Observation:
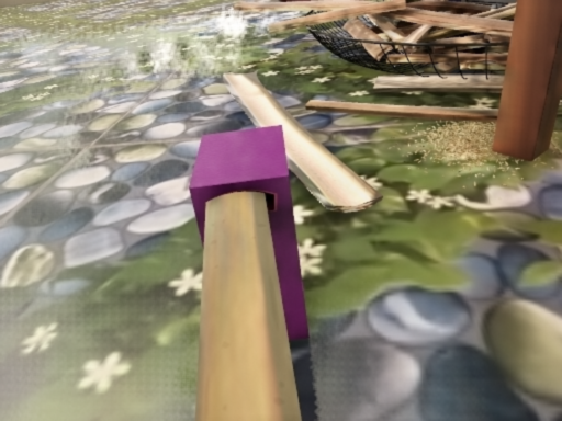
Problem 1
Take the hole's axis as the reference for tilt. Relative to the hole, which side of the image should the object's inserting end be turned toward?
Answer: Right

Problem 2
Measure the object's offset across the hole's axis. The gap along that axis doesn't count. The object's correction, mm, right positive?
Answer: 2.3 mm

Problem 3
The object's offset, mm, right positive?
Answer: -2.3 mm

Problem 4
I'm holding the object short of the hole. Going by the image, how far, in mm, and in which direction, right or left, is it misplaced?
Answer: 2.3 mm, left

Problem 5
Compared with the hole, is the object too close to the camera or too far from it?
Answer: Too close

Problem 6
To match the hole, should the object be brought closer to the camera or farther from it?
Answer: Farther
